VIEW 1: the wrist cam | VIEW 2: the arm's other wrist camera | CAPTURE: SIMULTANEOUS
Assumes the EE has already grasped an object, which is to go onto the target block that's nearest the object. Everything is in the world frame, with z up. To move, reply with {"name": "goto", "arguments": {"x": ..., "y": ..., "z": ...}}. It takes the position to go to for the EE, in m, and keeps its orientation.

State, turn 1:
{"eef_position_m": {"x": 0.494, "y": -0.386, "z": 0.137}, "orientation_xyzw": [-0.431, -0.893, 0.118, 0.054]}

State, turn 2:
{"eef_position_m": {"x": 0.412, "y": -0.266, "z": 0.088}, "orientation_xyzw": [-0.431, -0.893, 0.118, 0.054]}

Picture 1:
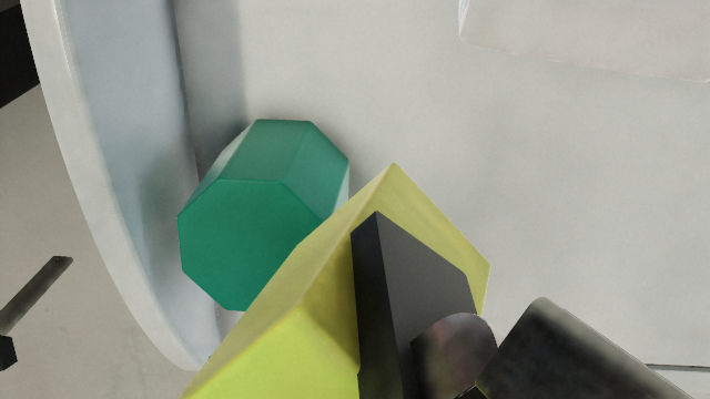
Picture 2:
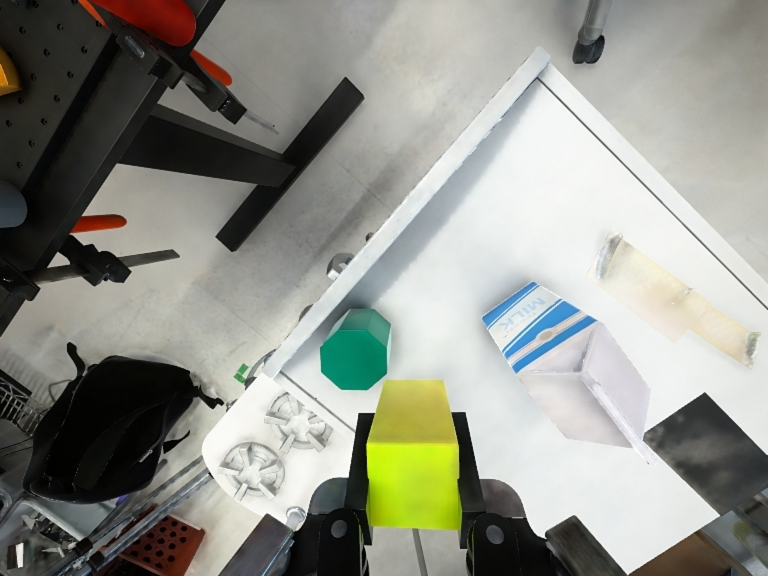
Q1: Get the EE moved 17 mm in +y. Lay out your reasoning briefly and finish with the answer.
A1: Now at {"x": 0.412, "y": -0.266, "z": 0.088}
Move by {"x": 0.000, "y": 0.017, "z": 0.000}
x: 0.412 + 0.000 = 0.412
y: -0.266 + 0.017 = -0.249
z: 0.088 + 0.000 = 0.088
Answer: {"name": "goto", "arguments": {"x": 0.412, "y": -0.249, "z": 0.088}}

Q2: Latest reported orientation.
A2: [-0.431, -0.893, 0.118, 0.054]

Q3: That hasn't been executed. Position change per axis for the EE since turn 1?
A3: {"x": -0.082, "y": 0.120, "z": -0.049}

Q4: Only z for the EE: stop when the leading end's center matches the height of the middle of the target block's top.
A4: {"name": "goto", "arguments": {"x": 0.412, "y": -0.266, "z": 0.069}}
